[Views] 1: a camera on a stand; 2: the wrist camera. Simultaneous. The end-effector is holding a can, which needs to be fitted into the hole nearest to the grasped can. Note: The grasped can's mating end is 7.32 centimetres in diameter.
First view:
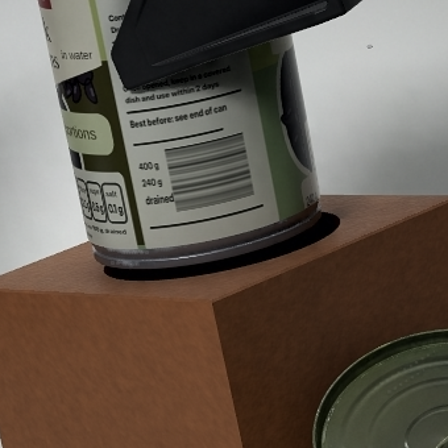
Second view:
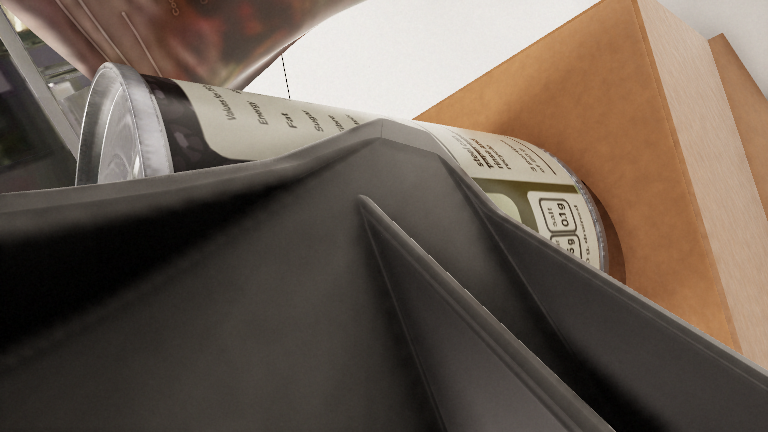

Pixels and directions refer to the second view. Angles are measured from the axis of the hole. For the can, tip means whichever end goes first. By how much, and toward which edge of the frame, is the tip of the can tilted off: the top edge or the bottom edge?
2° toward the top edge
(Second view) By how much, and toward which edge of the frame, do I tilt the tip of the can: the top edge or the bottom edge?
2° toward the bottom edge
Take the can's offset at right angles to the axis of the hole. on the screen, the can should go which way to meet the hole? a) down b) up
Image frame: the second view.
a
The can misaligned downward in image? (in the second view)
No
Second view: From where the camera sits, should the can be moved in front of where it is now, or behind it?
in front
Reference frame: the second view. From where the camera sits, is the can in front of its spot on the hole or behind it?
behind
